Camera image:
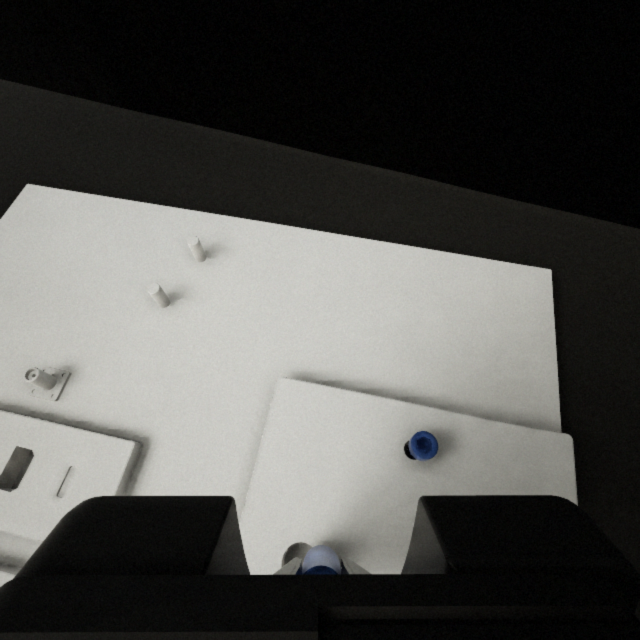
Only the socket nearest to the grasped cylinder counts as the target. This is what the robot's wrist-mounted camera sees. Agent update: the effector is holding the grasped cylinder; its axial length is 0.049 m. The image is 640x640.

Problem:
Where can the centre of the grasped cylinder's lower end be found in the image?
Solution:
(321, 565)

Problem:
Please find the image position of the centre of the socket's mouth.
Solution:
(300, 564)

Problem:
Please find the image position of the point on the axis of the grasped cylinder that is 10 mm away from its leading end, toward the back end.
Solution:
(321, 570)

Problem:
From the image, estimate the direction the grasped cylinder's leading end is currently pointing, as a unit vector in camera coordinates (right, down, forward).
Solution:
[0.01, 0.40, 0.92]

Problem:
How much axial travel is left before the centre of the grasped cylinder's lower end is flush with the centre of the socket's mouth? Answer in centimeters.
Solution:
Unclear from nearly end-on: roughly 0.00 to 1.40 cm. A side view would settle it.

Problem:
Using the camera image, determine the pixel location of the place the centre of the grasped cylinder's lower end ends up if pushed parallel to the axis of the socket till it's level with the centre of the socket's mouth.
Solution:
(321, 564)

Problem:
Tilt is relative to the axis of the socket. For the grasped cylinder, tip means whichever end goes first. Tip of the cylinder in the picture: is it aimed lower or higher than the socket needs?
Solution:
higher

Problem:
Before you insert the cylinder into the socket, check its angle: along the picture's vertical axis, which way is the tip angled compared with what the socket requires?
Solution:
Up

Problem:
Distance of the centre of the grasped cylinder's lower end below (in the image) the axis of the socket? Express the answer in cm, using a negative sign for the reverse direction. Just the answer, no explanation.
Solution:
0.01
